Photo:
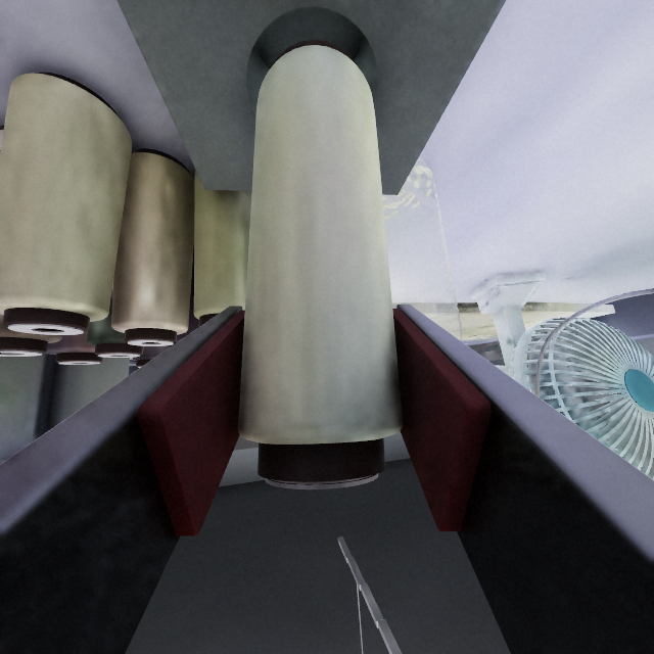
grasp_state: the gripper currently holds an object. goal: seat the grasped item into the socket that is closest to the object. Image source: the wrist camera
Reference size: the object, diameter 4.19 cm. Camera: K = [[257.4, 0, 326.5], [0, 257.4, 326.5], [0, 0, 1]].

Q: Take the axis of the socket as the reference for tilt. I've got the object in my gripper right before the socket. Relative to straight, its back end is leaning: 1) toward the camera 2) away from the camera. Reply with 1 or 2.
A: 1

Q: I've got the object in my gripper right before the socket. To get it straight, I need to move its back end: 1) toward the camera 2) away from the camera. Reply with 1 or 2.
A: 2

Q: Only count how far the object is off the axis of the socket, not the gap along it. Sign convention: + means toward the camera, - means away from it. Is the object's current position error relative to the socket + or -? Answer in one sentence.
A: The error is -.

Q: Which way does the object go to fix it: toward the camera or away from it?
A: Toward the camera, 2.2 mm.

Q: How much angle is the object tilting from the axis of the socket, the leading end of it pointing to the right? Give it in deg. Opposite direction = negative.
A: 2

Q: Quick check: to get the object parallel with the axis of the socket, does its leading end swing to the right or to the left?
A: Left
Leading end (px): x=315, y=111
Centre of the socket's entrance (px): x=313, y=97
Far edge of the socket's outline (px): x=317, y=152
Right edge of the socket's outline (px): x=377, y=91
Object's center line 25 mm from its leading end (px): x=317, y=159
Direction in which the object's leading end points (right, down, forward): [-0.03, -0.94, 0.35]
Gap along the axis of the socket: 3.9 mm
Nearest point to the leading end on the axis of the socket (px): x=313, y=105
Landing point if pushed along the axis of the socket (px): x=315, y=103
